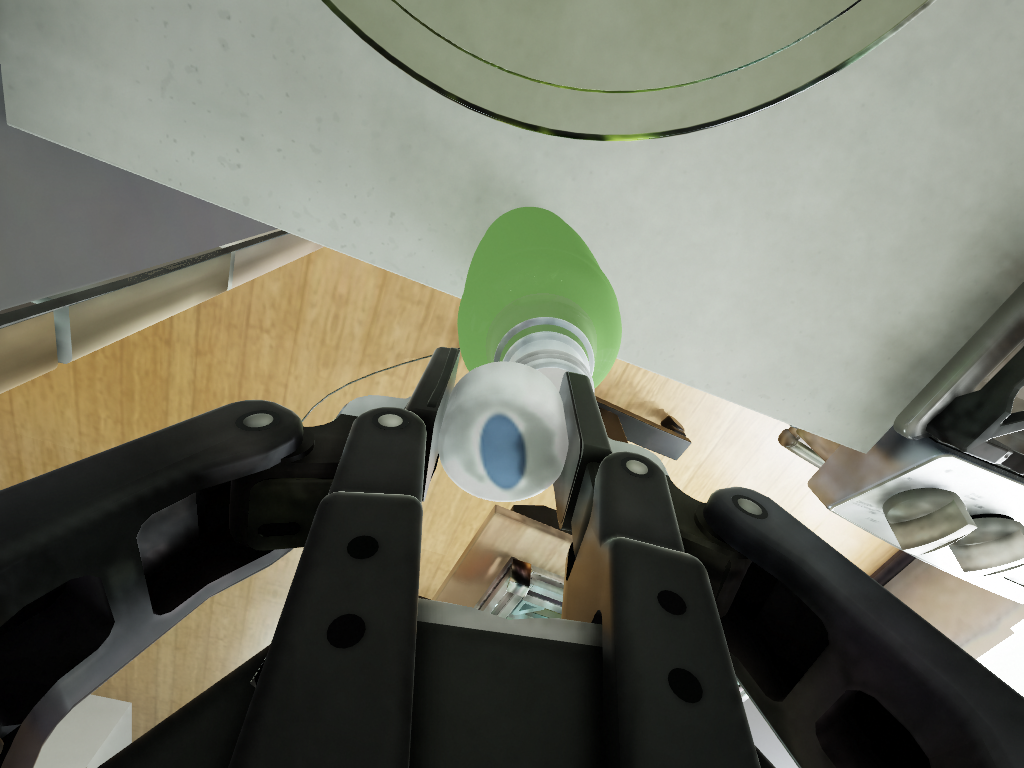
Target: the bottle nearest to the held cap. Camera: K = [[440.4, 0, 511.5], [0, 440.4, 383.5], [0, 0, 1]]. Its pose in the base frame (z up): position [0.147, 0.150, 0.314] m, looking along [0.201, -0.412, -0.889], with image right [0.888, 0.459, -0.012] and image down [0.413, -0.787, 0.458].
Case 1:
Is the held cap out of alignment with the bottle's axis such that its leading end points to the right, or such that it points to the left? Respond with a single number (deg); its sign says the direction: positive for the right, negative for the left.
0
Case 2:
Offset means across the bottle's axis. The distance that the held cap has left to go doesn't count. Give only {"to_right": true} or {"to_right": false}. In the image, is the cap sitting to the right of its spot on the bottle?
{"to_right": false}
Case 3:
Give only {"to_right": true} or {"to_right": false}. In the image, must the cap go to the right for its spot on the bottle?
{"to_right": true}
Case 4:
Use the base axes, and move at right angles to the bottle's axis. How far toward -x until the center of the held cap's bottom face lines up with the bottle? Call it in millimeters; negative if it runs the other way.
-12.6
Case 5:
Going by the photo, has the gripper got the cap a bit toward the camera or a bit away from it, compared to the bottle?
A bit toward the camera, 4.5 mm.
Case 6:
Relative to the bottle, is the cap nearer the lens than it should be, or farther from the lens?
Nearer
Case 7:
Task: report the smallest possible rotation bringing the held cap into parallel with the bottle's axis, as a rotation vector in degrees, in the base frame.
[1, 1, 0]
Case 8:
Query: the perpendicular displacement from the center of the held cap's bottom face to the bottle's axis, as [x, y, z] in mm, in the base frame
[12.6, 2.2, 0.0]
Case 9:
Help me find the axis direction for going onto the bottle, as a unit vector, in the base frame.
[0.00, 0.00, -1.00]
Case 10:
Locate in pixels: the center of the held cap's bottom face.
[505, 414]
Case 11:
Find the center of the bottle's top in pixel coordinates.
[549, 402]
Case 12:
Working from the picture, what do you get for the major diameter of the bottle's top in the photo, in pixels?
90
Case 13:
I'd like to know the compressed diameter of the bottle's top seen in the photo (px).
78
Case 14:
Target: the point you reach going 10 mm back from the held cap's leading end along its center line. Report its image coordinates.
[504, 436]
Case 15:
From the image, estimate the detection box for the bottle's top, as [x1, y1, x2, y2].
[504, 361, 594, 439]
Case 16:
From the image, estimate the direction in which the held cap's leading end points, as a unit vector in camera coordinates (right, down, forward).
[0.02, -0.44, 0.90]
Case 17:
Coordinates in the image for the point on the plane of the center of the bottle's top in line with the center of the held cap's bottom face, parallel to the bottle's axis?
[506, 390]
